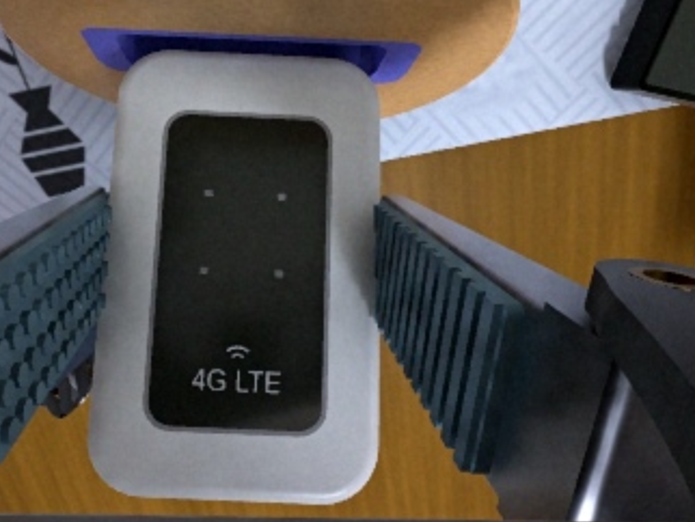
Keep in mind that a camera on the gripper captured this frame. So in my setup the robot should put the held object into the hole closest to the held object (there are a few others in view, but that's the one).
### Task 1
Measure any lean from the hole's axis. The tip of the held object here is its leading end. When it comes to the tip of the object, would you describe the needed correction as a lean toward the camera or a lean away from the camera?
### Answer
Toward
